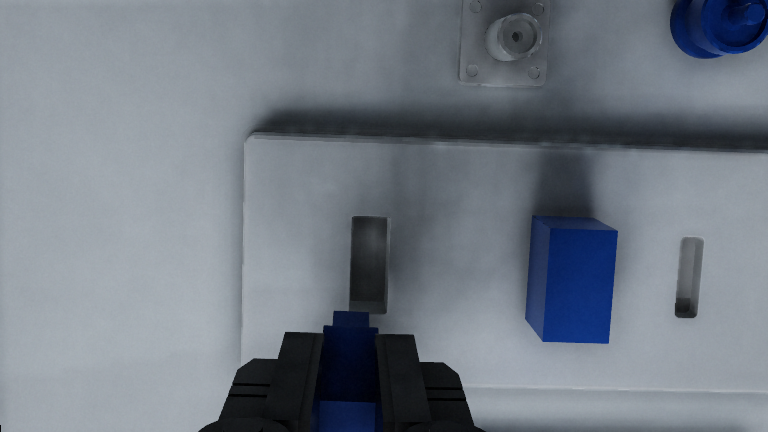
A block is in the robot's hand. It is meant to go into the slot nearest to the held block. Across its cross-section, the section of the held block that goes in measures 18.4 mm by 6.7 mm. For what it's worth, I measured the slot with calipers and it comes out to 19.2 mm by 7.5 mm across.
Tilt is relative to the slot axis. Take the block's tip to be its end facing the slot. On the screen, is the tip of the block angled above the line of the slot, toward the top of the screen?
Yes
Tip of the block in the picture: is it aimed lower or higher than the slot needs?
higher
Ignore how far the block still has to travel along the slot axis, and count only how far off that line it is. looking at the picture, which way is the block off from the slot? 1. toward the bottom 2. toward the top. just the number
1
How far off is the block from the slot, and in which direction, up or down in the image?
16 mm down
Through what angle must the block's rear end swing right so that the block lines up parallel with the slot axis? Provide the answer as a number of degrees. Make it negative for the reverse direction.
1.4
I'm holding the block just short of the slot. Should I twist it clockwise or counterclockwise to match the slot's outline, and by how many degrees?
Counterclockwise, 1.9 degrees.
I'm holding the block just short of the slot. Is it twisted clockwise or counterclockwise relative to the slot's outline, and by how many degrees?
Clockwise, 1.9 degrees.
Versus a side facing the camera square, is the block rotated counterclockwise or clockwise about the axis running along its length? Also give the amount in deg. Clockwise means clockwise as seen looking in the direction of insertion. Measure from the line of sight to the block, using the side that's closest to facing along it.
Clockwise, 0.8°
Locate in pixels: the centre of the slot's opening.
(369, 265)
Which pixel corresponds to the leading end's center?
(349, 355)
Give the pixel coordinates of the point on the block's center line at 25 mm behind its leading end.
(346, 425)
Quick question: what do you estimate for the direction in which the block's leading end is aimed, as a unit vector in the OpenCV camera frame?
[-0.02, -0.31, 0.95]
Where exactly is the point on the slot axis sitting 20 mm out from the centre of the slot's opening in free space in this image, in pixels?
(372, 288)
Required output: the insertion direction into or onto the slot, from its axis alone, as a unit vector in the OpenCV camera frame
[-0.05, -0.15, 0.99]
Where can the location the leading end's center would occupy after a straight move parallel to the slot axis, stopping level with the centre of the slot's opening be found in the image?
(348, 344)
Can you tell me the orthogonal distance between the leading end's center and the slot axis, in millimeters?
16 mm
